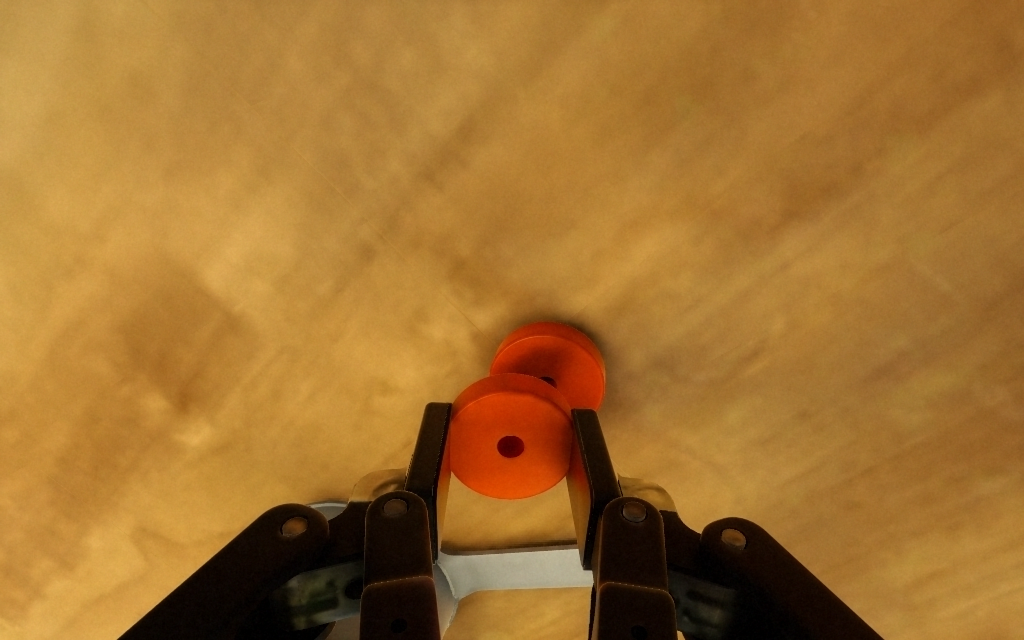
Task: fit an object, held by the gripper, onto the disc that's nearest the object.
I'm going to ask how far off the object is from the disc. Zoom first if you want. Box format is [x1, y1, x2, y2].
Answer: [390, 240, 660, 510]
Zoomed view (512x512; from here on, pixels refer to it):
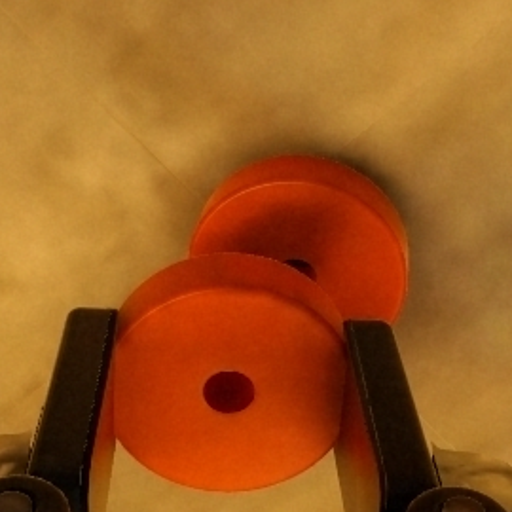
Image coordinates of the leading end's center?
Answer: [228, 353]
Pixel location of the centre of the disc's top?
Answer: [295, 279]
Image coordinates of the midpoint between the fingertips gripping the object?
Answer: [228, 364]
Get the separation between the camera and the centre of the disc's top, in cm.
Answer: 17.6 cm
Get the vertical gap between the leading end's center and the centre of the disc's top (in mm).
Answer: 19 mm
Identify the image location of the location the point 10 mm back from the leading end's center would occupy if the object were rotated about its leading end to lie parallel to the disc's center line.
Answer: [216, 395]
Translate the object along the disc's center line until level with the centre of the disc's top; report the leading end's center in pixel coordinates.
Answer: [246, 287]
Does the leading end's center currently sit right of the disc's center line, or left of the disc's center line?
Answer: Left
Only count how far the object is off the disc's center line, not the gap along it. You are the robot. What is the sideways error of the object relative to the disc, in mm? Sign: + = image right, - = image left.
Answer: -7 mm
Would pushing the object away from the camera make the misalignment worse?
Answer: Yes
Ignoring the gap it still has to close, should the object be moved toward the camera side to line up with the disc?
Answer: Yes
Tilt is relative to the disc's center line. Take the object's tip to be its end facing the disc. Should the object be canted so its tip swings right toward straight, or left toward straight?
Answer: Right
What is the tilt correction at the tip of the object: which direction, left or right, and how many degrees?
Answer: Right, 10°
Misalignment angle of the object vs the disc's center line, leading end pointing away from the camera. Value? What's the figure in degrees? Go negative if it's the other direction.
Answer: 2
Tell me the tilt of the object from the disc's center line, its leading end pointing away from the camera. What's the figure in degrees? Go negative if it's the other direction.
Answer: 2
